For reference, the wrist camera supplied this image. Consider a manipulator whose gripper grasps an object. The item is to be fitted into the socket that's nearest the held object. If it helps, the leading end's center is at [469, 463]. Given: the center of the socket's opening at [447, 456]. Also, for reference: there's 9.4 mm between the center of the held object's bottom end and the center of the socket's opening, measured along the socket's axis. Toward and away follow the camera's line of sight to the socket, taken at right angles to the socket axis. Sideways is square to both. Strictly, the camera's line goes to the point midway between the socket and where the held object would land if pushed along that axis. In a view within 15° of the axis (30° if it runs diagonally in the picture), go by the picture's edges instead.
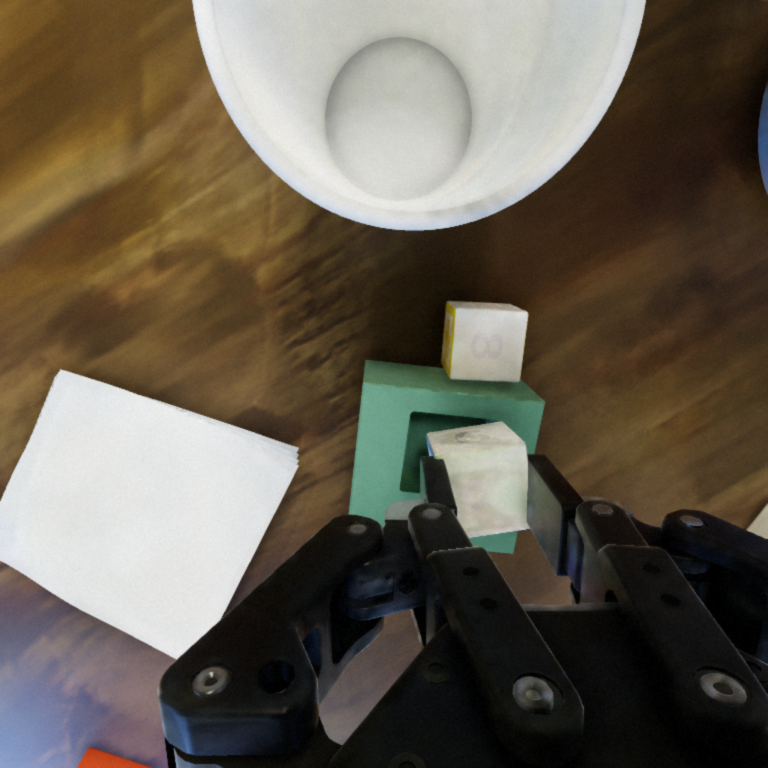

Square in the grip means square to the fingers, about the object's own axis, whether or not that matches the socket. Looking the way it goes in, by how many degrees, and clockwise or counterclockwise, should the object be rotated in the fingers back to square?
It should be rotated 8° clockwise back to square.
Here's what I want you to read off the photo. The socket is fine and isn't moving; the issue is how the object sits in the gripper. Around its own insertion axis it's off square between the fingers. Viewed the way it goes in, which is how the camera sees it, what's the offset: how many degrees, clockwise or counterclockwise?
8 degrees counterclockwise
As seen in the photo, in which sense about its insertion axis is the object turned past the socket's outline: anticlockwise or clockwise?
anticlockwise
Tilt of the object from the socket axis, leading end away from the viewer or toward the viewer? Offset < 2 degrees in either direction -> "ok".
away
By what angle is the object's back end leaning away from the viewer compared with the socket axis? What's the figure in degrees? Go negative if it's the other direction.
-7
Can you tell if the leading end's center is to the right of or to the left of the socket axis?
right
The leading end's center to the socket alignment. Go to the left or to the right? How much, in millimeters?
left, 6.8 mm
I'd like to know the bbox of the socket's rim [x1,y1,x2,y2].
[399, 410, 498, 499]
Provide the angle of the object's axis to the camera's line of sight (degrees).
20 degrees
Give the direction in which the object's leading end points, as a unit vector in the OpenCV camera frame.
[0.00, -0.15, 0.99]
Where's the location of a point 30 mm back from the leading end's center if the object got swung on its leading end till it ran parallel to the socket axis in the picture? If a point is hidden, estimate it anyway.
[485, 502]
